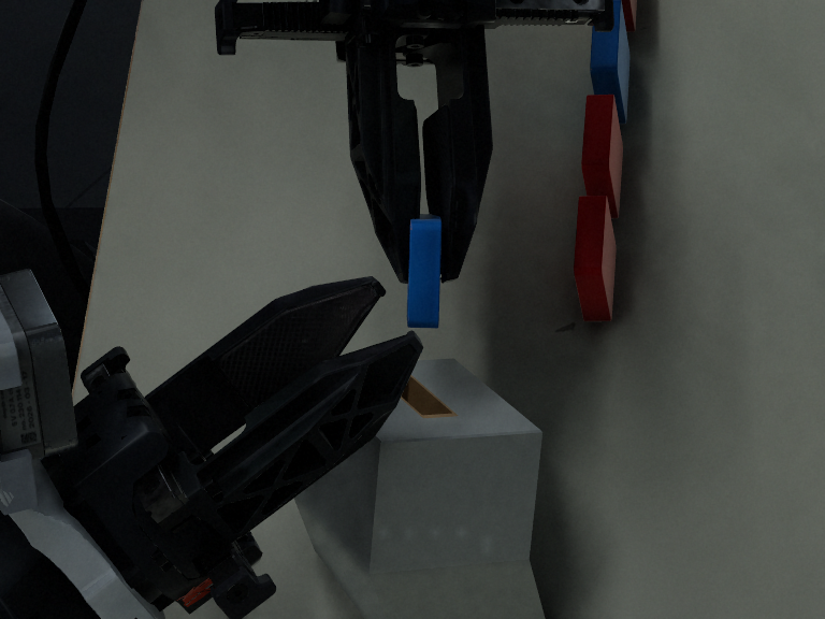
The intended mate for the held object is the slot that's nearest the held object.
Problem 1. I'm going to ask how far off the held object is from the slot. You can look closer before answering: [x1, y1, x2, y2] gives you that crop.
[270, 200, 580, 510]
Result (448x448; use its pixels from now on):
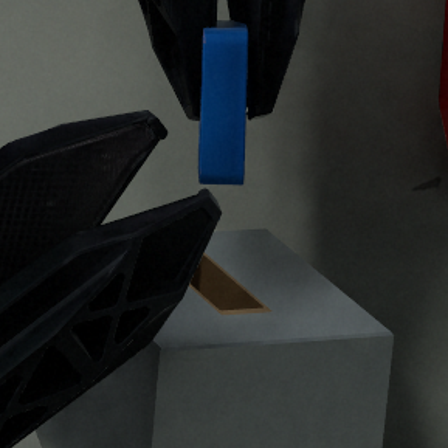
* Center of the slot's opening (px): (211, 281)
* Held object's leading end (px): (220, 177)
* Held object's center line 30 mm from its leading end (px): (224, 34)
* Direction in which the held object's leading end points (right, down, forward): [-0.03, 0.99, 0.11]
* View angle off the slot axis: 70.2 degrees
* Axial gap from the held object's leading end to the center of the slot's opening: 23 mm
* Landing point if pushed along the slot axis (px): (211, 278)
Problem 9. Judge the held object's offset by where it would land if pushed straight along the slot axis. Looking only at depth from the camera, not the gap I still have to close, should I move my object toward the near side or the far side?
Toward the near side.
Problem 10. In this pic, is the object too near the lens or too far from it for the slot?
Too far
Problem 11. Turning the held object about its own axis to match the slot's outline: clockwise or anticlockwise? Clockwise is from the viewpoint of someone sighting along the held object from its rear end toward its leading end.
Anticlockwise
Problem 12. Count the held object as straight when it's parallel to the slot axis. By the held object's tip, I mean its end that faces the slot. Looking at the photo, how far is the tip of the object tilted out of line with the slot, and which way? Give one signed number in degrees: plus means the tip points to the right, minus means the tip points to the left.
3.5°
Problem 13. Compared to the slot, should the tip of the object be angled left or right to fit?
Left.
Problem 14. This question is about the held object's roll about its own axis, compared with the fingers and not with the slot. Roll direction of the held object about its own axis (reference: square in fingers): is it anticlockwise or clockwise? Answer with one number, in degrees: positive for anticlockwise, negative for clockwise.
-14.1
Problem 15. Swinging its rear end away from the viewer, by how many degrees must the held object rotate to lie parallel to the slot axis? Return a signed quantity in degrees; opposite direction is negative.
-12.0
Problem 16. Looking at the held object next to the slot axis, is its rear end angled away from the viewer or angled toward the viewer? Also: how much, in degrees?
Away, 12.0 degrees
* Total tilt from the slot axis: 12.5 degrees
